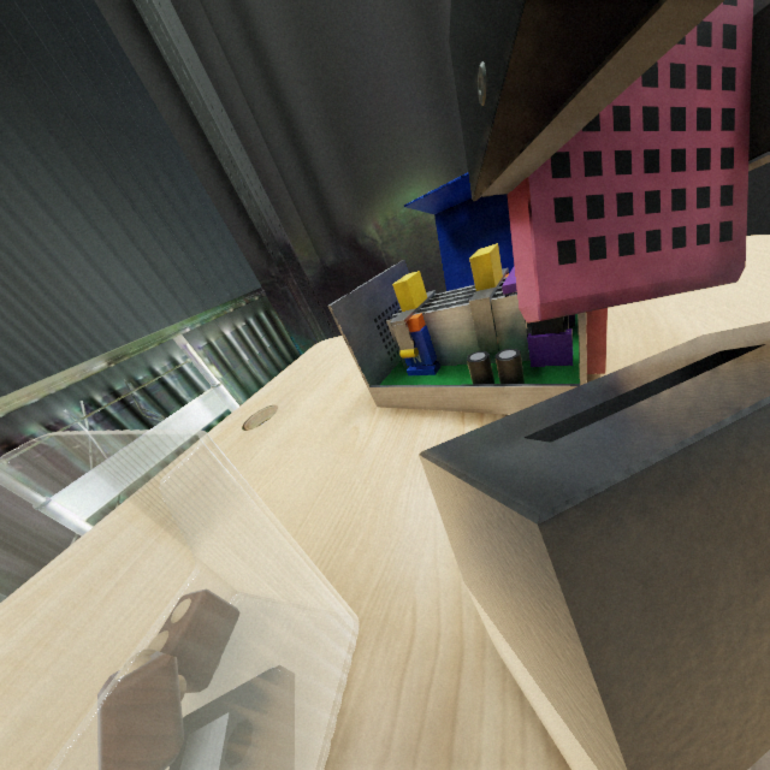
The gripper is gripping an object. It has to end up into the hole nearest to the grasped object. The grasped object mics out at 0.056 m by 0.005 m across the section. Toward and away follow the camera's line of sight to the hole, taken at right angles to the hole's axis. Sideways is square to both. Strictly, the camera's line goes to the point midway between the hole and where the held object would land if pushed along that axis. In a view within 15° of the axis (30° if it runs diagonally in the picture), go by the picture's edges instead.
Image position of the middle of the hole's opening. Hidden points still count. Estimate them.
[649, 389]

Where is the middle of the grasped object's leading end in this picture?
[640, 301]

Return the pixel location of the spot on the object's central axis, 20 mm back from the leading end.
[637, 198]

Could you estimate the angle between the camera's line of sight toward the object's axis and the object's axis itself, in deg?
89

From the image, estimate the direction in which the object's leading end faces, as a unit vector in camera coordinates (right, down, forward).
[0.18, 0.97, 0.16]

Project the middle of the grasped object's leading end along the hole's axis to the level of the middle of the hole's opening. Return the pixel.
[670, 381]

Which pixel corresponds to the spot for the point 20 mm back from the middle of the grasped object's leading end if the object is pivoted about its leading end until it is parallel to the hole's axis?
[606, 213]

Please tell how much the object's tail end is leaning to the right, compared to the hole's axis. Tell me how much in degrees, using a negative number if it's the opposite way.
+14

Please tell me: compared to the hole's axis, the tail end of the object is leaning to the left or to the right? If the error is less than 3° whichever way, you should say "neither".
Right

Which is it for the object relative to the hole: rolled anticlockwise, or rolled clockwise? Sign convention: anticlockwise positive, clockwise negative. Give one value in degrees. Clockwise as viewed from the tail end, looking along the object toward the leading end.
+1

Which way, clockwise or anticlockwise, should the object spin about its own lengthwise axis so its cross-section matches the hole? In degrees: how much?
1° clockwise

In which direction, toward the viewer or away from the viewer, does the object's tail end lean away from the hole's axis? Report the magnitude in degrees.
1° toward

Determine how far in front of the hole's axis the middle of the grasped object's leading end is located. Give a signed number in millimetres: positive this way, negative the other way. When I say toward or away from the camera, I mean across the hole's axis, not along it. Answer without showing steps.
-3

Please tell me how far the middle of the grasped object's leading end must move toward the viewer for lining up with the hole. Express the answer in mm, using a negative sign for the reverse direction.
+3

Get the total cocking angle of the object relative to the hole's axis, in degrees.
14
